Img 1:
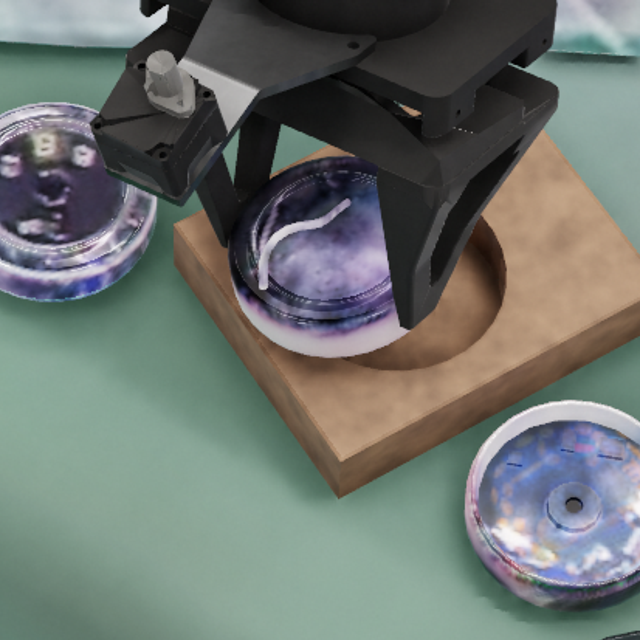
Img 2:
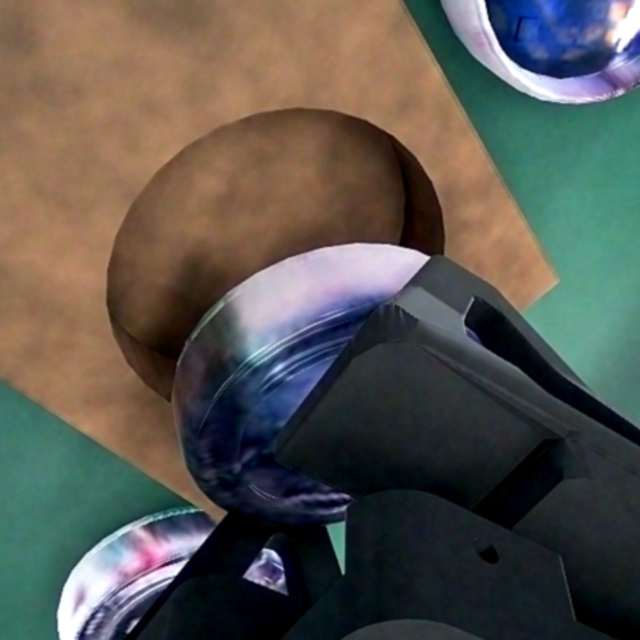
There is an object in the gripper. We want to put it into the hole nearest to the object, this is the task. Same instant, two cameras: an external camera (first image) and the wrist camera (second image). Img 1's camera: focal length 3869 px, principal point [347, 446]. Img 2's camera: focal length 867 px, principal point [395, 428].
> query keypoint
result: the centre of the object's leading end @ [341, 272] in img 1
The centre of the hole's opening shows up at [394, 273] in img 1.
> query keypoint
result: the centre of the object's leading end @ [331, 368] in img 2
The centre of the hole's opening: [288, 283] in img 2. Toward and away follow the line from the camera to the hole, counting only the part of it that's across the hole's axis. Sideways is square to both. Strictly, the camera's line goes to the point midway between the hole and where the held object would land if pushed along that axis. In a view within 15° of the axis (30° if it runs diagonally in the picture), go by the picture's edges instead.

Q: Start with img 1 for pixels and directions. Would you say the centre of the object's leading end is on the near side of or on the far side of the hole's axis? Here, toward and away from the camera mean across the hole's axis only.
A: Near side

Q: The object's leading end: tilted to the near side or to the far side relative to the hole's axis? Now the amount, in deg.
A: 5 degrees to the near side

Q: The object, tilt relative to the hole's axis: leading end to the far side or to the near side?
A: Near side

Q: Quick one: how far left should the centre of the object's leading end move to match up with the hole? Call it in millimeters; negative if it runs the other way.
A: -15.8

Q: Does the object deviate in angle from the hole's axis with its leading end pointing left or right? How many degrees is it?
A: 10 degrees right

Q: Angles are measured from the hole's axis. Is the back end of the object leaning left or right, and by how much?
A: Left, 10°
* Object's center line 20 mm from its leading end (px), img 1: [332, 232]
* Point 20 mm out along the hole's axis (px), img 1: [397, 238]
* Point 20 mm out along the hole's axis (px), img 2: [324, 340]
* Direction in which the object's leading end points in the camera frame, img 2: [-0.32, -0.74, 0.59]
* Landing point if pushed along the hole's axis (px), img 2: [317, 345]
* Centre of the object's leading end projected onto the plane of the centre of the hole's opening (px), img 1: [340, 286]
